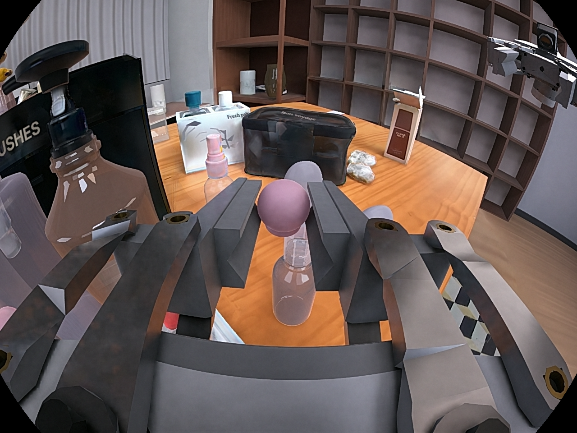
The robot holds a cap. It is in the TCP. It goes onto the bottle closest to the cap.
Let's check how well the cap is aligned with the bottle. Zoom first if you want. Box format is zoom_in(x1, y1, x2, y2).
zoom_in(210, 150, 330, 270)
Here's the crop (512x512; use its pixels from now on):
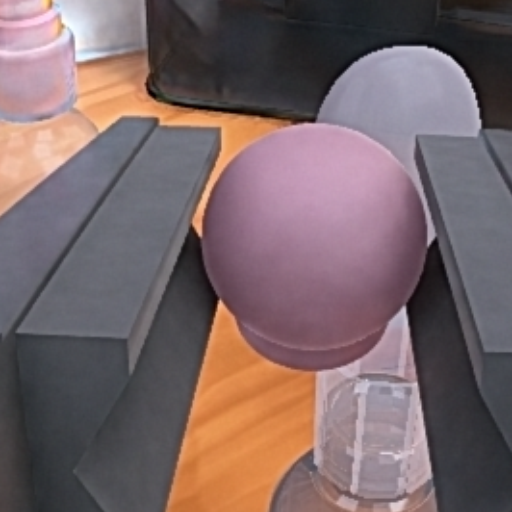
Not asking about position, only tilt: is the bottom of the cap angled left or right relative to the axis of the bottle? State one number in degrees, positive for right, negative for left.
0
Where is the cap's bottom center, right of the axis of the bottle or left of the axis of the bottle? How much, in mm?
left, 9.7 mm
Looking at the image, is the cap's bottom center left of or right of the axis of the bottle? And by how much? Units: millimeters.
left, 9.7 mm
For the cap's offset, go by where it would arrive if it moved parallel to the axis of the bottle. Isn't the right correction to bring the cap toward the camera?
No
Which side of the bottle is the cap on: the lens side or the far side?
the lens side
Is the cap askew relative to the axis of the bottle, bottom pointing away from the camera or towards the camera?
away
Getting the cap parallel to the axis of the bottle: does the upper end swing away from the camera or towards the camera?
away
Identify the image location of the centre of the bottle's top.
(387, 340)
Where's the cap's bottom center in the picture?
(312, 306)
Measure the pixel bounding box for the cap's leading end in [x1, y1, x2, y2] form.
[233, 247, 390, 372]
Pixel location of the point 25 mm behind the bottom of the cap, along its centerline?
(316, 160)
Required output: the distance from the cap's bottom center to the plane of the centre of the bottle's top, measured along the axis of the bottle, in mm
5.3 mm
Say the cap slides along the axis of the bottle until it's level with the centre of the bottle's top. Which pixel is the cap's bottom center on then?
(310, 339)
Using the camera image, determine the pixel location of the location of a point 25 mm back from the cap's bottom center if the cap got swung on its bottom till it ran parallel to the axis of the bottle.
(319, 128)
